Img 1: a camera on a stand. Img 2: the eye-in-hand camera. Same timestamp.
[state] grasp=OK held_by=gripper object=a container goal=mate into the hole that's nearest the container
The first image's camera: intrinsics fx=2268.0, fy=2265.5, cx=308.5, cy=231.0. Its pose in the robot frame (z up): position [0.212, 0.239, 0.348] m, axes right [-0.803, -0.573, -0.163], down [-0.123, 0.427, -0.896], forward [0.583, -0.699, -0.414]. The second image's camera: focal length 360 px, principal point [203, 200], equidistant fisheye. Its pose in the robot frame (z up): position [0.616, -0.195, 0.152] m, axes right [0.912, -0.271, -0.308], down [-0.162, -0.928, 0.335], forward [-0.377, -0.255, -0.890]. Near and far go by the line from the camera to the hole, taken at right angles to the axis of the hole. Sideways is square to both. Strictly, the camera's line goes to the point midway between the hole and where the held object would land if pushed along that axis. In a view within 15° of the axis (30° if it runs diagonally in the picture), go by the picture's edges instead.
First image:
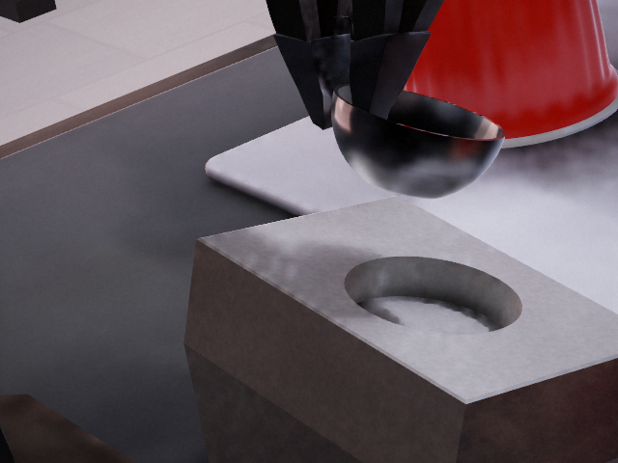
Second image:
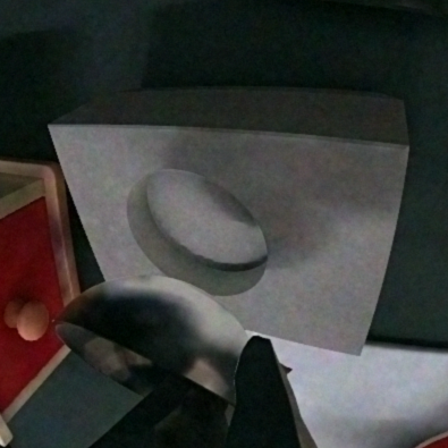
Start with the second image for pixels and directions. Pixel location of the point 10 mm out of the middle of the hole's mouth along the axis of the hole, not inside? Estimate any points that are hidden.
[176, 258]

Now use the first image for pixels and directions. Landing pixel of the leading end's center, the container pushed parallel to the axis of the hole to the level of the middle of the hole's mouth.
[385, 276]

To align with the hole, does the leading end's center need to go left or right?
right

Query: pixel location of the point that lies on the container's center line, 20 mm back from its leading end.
[417, 119]

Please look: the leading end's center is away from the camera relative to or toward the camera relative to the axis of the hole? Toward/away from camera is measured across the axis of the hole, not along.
away

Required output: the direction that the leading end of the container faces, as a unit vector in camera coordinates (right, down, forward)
[-0.24, 0.93, 0.26]

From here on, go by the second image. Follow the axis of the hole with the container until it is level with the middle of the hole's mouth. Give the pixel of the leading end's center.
[233, 236]

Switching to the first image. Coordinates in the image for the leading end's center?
[400, 184]

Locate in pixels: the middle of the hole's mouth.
[433, 293]

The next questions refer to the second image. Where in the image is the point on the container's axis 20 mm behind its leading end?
[151, 375]

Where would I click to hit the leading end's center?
[187, 306]

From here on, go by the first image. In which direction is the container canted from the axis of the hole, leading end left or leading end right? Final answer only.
left

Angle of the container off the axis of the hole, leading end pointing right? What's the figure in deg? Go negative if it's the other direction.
-6

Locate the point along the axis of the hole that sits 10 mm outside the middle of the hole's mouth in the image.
[438, 262]

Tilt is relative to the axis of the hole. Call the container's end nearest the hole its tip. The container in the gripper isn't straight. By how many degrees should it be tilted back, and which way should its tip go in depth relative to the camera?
8°, tip away from the camera

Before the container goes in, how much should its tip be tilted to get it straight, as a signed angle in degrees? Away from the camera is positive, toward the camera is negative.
+8°

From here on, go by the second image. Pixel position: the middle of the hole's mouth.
[191, 239]

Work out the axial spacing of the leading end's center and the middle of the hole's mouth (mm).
29.5 mm
